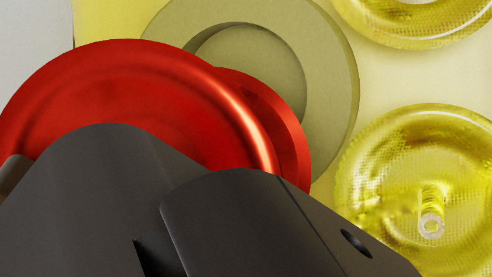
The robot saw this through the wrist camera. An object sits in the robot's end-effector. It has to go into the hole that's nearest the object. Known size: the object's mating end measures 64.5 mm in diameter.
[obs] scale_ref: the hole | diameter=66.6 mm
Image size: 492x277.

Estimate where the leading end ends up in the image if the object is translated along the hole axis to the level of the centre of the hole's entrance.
[277, 136]
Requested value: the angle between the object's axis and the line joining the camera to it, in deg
16°
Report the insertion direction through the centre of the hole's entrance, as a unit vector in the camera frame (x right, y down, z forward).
[0.30, -0.06, 0.95]
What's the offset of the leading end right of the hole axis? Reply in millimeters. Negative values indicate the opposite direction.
20.0
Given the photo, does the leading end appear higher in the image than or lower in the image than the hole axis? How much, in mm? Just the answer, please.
lower, 19.0 mm
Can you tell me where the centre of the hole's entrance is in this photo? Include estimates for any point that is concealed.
[235, 93]
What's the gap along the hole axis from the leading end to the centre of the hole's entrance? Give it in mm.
Can't tell exactly from nearly end-on: roughly 111 to 149 mm. A side view would help.
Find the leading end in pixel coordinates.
[209, 168]
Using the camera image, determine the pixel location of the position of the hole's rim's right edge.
[307, 94]
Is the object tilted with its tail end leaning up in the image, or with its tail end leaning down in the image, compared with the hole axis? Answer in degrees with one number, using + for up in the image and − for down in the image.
2
